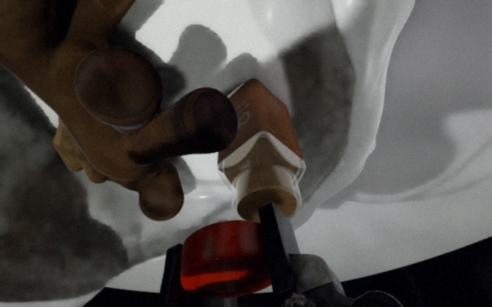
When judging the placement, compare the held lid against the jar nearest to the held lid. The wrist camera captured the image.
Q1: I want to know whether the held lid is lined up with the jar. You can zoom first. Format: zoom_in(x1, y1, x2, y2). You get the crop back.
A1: zoom_in(110, 57, 360, 307)
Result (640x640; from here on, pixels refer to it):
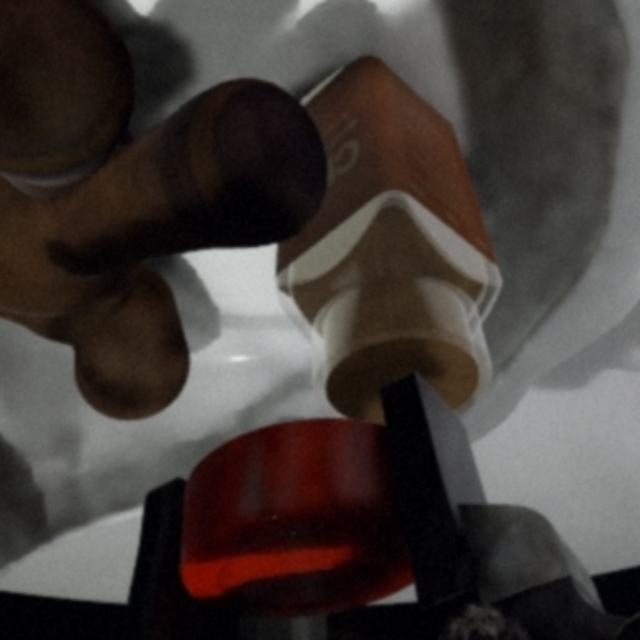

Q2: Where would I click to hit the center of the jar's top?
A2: (402, 386)

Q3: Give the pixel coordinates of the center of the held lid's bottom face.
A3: (308, 485)

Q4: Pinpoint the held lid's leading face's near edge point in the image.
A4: (295, 418)

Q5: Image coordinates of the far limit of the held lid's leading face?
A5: (318, 537)

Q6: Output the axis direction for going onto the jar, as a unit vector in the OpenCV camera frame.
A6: [-0.04, -0.69, 0.73]

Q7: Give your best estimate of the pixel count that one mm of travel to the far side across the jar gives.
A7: 2.7

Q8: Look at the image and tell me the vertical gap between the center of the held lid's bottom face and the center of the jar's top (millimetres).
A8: 21 mm

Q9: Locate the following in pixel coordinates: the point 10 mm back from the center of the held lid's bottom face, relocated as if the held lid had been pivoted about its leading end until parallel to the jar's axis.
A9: (308, 541)

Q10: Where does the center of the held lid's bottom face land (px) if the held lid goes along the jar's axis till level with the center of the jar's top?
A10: (308, 388)

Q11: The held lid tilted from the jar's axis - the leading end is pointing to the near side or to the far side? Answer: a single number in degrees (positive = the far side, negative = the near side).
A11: 2

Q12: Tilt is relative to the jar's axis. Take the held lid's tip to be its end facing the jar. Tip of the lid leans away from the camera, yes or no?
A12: Yes

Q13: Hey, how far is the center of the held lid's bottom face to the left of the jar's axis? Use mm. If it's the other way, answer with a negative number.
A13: 20

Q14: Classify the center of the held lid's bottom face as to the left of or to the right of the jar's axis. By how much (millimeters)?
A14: left, 20 mm

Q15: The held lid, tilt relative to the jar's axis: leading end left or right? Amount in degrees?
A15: left, 5°

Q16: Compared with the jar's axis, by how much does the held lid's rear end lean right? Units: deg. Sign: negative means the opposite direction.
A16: 5

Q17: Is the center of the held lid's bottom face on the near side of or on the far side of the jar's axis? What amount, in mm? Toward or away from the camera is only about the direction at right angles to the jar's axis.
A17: near side, 2 mm

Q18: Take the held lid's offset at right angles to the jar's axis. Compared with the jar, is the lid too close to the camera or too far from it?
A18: Too close

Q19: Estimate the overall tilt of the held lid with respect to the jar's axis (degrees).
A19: 5°
